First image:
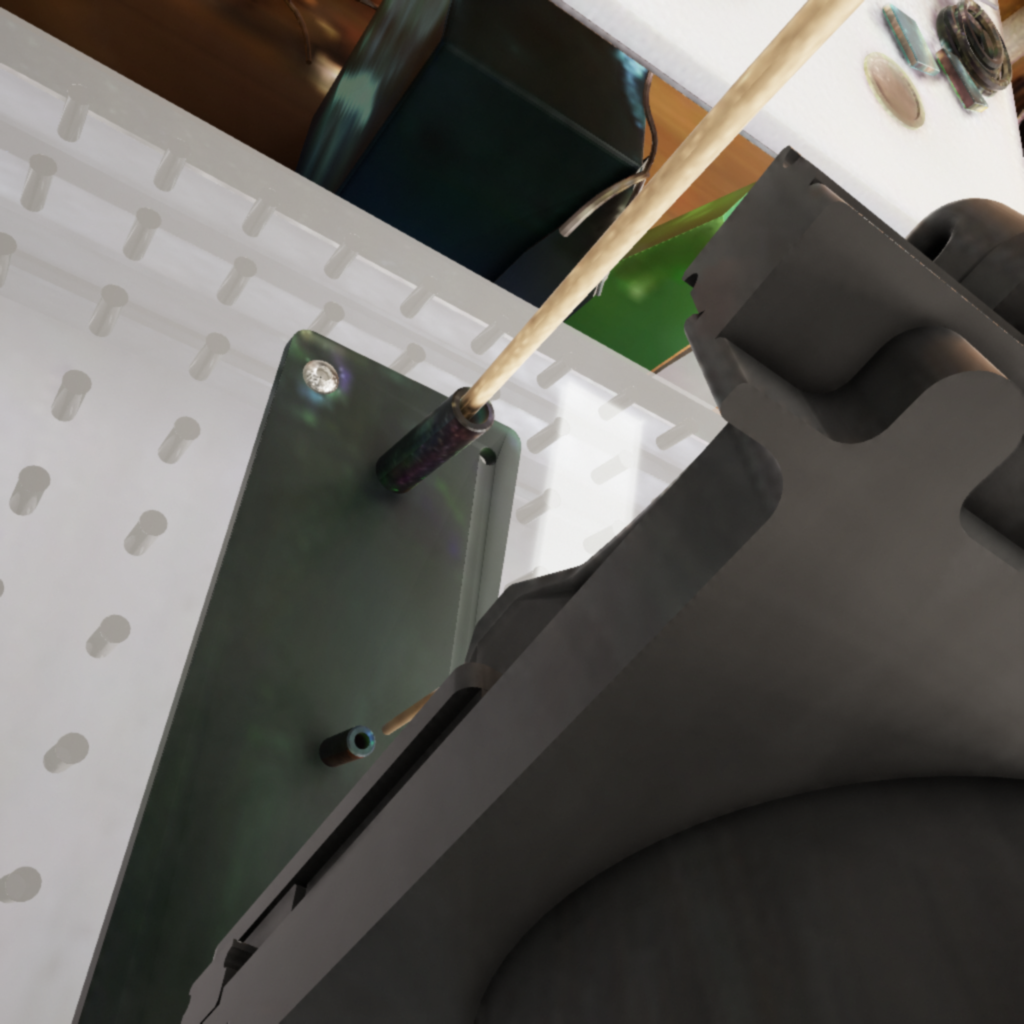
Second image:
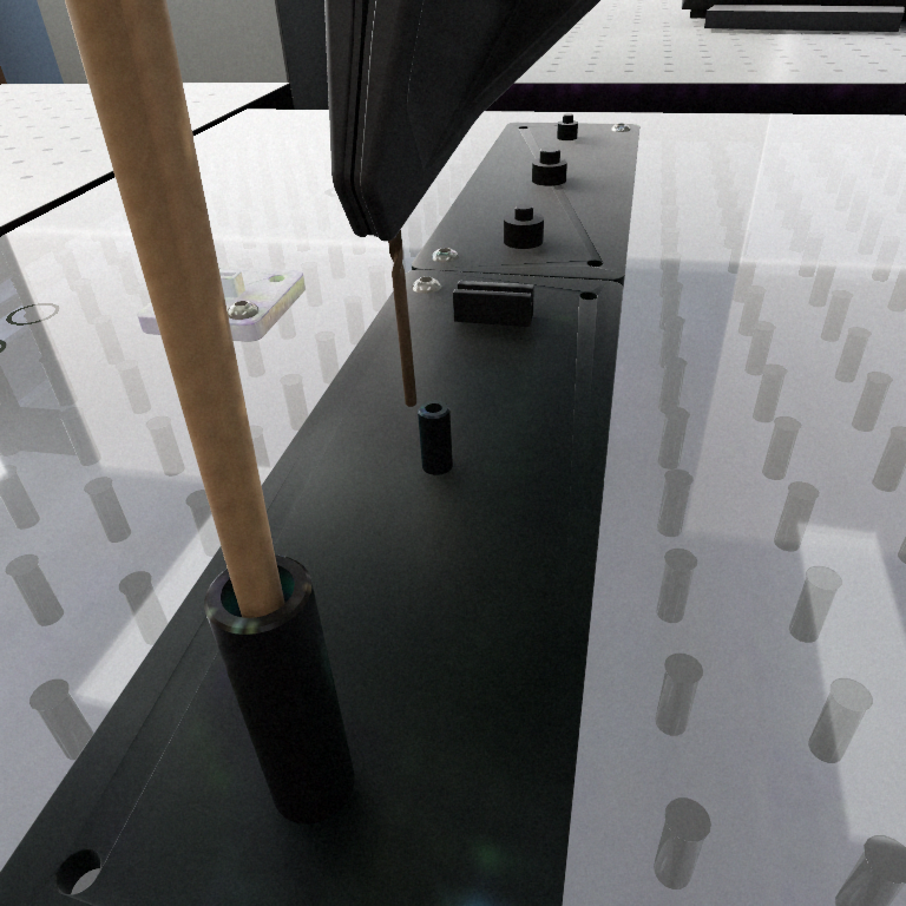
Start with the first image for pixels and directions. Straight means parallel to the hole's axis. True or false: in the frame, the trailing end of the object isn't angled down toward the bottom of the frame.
True
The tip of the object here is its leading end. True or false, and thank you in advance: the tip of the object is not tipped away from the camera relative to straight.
True
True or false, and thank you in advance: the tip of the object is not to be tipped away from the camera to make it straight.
False
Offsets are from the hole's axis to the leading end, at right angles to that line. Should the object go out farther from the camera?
No
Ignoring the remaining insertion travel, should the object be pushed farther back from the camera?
No.
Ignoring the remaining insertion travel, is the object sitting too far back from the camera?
Yes.
